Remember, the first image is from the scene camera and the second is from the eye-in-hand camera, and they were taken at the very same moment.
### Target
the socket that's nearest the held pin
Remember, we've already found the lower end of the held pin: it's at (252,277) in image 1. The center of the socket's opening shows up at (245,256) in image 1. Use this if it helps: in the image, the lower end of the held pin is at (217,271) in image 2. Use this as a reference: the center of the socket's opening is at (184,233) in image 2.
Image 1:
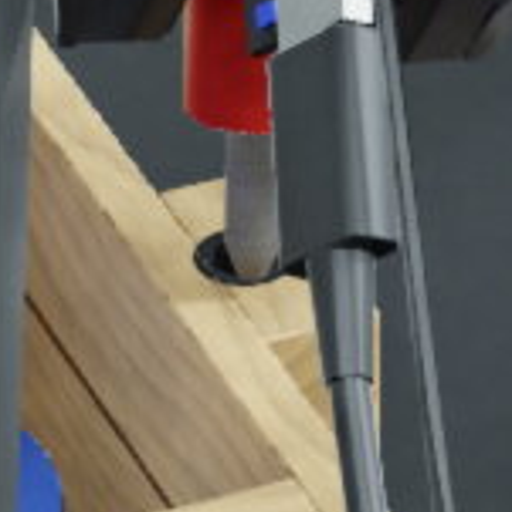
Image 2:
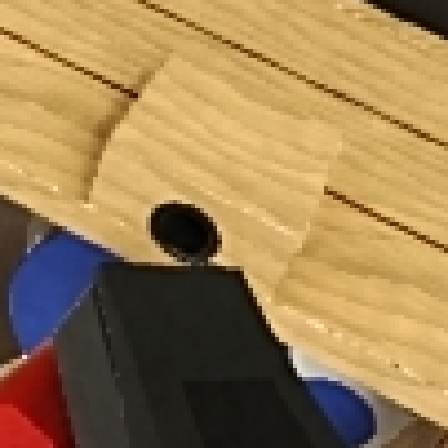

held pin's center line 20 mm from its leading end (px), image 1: (256,95)
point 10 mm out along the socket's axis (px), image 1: (243,177)
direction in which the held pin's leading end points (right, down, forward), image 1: [-0.01, 0.93, 0.36]
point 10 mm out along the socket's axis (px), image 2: (158,280)
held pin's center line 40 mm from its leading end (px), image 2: (44,434)
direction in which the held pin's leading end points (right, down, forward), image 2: [0.53, -0.23, 0.82]
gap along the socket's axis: 2 mm
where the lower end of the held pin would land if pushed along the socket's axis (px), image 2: (221,262)
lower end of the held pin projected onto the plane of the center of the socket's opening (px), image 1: (252,292)
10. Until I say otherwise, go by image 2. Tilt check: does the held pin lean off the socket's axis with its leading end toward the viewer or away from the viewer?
away
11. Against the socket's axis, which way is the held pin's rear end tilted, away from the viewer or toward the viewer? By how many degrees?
toward, 7°
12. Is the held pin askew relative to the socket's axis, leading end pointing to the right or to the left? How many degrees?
right, 13°
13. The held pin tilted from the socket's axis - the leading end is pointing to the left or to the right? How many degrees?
right, 13°
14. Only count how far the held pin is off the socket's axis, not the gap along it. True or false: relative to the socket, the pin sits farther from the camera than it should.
True
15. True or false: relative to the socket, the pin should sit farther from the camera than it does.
False
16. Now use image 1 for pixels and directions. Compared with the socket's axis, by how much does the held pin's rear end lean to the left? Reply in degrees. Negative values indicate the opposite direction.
-2
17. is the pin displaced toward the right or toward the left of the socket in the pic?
toward the right
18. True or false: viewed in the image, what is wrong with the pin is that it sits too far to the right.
True
